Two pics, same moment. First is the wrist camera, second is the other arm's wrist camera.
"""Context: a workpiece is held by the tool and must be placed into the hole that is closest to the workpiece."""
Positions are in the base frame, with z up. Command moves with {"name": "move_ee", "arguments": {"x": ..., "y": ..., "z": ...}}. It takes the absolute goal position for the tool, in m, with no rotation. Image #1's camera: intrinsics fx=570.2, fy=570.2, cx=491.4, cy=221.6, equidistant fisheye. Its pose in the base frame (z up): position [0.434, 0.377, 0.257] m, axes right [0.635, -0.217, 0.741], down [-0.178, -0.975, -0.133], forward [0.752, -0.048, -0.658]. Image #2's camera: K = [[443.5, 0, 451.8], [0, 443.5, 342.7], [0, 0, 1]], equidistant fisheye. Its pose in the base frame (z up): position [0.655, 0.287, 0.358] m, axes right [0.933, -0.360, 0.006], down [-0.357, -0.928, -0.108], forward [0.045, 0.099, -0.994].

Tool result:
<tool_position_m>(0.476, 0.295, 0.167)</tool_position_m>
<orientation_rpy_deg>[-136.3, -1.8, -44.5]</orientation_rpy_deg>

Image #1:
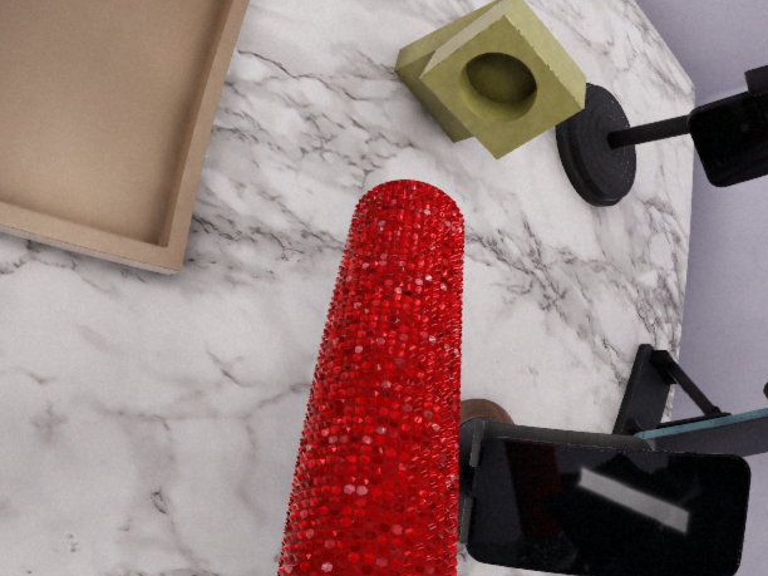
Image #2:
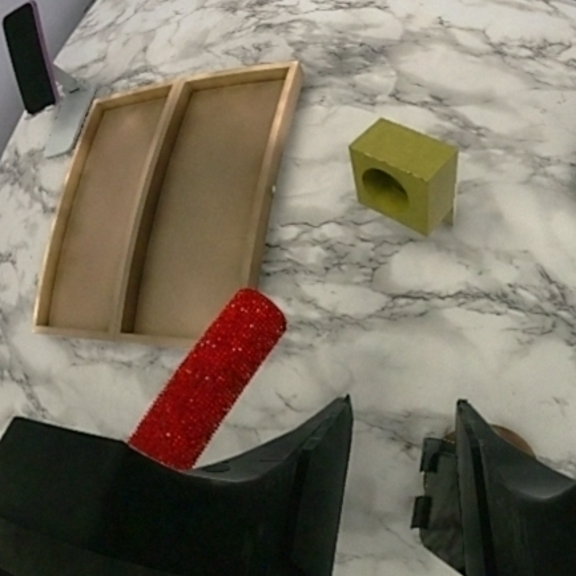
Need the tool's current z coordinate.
0.167
